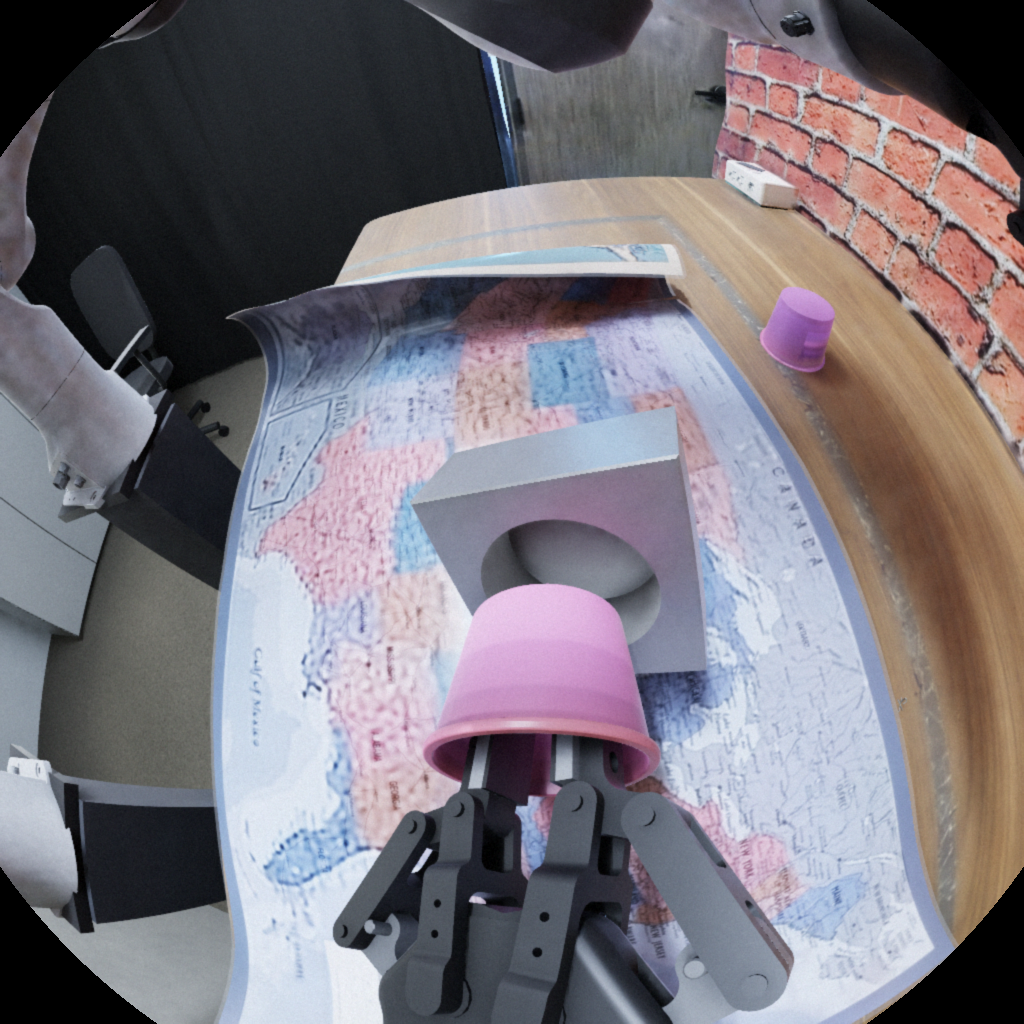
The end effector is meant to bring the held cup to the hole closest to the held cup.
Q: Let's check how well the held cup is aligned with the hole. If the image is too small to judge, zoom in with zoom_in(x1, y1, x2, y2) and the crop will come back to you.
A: zoom_in(400, 390, 860, 850)
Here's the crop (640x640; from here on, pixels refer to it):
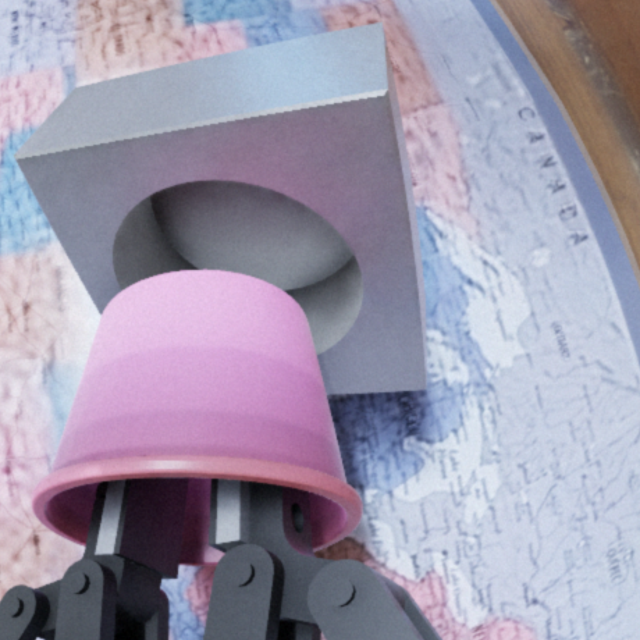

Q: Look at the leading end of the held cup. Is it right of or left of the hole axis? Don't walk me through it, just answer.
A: Left

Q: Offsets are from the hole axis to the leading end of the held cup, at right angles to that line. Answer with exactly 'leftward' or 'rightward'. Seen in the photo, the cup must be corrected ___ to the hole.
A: rightward

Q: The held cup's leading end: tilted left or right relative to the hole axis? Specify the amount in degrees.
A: 14° left

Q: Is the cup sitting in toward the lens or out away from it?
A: out

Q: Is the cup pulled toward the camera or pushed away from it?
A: pushed
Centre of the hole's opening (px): (233, 286)
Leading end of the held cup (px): (204, 337)
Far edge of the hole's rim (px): (209, 358)
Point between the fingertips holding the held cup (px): (200, 444)
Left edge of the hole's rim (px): (112, 248)
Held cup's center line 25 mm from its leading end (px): (200, 420)
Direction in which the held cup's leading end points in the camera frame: [0.08, -0.63, 0.78]
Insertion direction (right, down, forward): [0.30, -0.55, 0.78]
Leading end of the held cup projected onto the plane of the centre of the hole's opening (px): (210, 318)
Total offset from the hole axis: 15.2 mm
